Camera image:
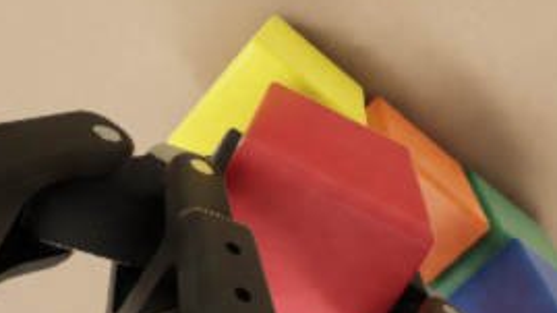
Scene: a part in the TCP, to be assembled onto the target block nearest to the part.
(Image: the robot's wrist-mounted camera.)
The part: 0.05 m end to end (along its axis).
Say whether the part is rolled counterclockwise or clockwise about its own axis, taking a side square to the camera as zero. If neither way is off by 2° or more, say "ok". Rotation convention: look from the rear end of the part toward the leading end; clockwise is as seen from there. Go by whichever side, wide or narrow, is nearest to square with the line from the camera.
Clockwise
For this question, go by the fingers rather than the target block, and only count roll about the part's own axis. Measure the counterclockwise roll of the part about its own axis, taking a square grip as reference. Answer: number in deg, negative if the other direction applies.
6
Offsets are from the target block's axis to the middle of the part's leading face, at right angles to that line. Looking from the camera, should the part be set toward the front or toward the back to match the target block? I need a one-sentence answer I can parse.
It should be set toward the front.
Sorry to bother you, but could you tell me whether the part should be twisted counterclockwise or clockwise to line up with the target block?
Clockwise
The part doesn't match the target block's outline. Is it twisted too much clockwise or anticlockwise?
anticlockwise
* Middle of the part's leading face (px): (307, 175)
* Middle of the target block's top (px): (265, 138)
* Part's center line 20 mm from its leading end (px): (302, 208)
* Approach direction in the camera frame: [0.05, -0.27, 0.96]
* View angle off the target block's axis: 25°
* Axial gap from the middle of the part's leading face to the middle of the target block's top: 6.2 mm
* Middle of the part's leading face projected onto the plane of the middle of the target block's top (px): (308, 166)
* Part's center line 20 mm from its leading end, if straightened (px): (302, 207)
